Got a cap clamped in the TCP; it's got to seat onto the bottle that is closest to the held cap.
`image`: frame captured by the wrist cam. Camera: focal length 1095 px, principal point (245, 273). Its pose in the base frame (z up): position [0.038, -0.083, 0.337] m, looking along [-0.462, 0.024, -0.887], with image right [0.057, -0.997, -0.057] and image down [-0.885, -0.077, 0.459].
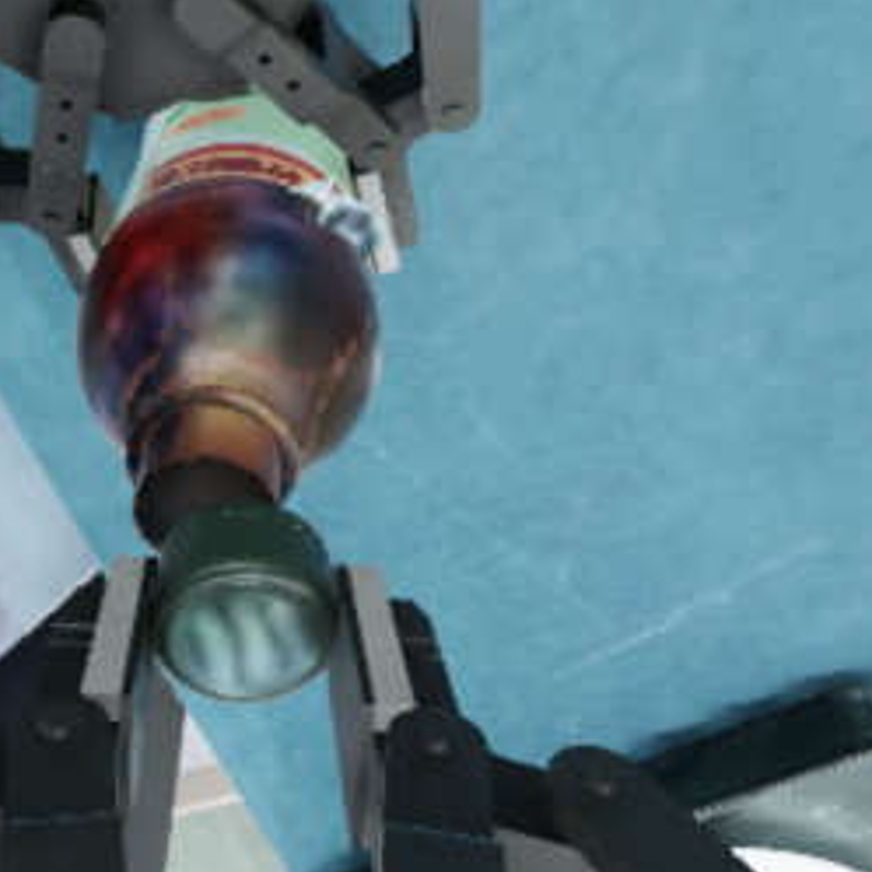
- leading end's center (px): (244, 569)
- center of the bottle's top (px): (205, 513)
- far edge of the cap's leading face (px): (237, 634)
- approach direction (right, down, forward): [0.06, -0.46, 0.89]
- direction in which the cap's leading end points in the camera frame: [0.00, -0.45, 0.89]
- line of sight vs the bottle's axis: 40 deg

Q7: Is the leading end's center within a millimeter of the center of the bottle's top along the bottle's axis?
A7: no
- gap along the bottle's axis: 11.1 mm
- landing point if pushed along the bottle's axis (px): (248, 525)

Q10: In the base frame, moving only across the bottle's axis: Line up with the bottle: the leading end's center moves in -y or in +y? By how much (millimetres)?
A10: +y, 7.6 mm

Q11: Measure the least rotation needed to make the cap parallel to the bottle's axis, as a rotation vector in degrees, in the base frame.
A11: [-3, -1, 0]

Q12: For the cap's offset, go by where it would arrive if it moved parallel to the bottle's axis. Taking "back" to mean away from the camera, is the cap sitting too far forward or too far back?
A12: too far back

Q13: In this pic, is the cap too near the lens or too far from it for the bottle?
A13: Too far

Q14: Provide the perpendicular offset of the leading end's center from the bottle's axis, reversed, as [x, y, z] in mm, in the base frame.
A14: [1.8, 7.6, 0.0]

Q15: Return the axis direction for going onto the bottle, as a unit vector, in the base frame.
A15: [0.00, 0.00, -1.00]

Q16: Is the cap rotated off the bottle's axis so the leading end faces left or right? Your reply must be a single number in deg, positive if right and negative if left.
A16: -3
